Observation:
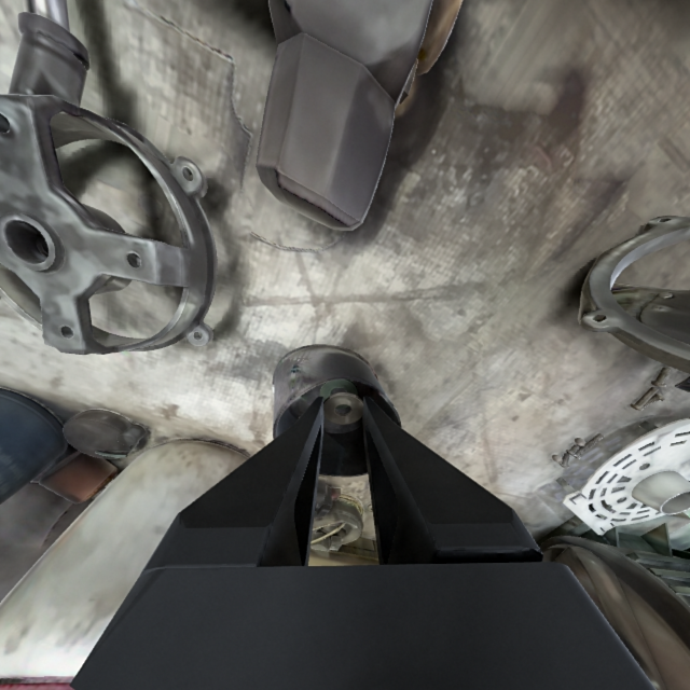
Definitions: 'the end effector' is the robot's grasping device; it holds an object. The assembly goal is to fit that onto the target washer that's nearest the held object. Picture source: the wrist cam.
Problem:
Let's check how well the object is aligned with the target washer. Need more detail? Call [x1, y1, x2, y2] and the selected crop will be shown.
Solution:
[280, 320, 410, 450]
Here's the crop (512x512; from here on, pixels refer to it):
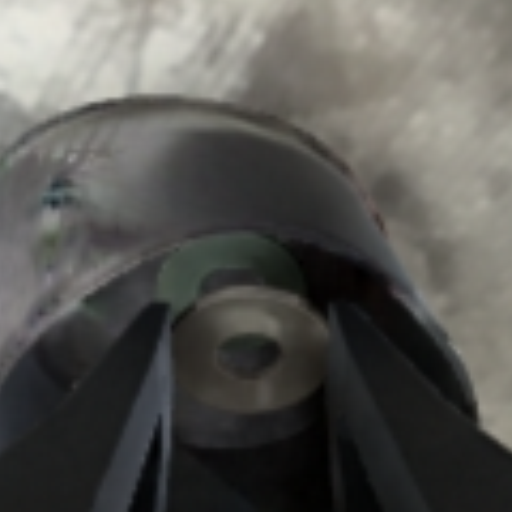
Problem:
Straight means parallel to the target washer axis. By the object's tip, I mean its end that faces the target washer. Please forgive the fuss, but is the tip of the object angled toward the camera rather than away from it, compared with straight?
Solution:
Yes
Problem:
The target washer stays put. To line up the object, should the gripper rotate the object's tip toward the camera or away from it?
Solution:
Rotate the tip 5° away from the camera.
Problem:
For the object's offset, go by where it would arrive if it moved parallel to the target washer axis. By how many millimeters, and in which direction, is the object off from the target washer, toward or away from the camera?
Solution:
9.6 mm toward the camera
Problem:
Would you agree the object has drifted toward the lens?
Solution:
Yes
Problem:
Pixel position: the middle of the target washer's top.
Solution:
(233, 294)
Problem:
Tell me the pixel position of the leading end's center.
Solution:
(249, 346)
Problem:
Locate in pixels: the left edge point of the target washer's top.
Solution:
(156, 296)
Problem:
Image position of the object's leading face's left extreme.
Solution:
(166, 348)
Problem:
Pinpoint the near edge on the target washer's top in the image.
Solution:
(231, 230)
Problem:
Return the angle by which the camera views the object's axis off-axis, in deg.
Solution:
48
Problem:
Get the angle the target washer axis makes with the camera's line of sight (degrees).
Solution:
39
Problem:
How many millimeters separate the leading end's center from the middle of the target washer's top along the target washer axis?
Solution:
23.5 mm
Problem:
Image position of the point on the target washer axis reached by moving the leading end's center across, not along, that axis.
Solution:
(234, 397)
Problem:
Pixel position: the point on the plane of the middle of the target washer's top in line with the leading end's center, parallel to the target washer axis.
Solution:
(245, 248)
